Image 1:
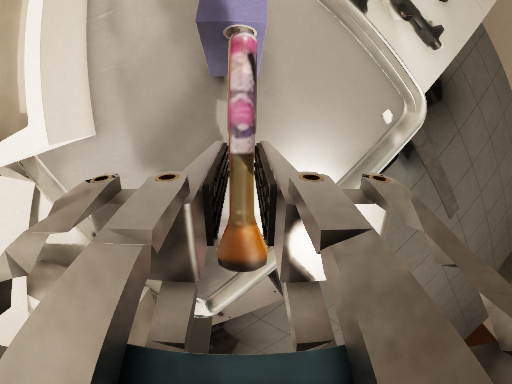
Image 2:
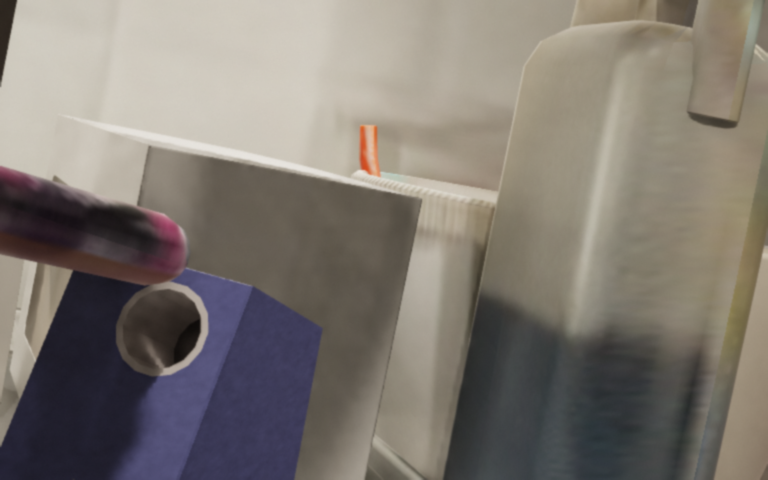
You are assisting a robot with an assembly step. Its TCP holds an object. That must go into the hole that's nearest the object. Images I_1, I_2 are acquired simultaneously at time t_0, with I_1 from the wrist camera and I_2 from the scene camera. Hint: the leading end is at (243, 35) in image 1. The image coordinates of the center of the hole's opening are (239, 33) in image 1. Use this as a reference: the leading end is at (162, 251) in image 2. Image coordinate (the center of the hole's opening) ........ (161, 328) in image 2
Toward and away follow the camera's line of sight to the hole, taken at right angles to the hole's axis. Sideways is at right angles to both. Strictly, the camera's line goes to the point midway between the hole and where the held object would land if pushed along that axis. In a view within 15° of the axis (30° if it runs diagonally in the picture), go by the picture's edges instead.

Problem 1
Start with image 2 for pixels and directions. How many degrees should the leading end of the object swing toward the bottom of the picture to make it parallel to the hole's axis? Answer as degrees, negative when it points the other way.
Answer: 10
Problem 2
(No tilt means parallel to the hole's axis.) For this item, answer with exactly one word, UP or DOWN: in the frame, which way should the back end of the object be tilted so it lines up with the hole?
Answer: UP
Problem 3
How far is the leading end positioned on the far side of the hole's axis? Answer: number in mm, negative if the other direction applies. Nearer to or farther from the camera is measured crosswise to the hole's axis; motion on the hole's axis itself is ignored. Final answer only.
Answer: 0
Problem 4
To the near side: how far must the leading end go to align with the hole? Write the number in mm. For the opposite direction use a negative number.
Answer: 0
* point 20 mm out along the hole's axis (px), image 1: (238, 57)
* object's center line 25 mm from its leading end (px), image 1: (242, 73)
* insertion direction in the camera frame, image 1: [0.03, -1.00, -0.02]
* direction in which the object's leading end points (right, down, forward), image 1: [0.01, -0.98, -0.19]
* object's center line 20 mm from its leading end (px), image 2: (95, 234)
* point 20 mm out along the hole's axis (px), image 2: (100, 297)
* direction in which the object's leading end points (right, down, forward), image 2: [0.45, 0.16, 0.88]
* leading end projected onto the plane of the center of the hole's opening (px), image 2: (195, 270)
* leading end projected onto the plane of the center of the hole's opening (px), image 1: (244, 21)
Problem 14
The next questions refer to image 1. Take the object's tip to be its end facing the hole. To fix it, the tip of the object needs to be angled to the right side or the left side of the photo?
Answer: It needs to be angled to the right side.
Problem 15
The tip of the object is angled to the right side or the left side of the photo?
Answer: It is angled to the left side.
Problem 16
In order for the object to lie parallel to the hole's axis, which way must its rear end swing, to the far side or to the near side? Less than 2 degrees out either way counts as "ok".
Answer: near side
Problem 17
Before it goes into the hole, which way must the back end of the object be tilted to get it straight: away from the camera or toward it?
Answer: The back end must be tilted 10° toward the camera.
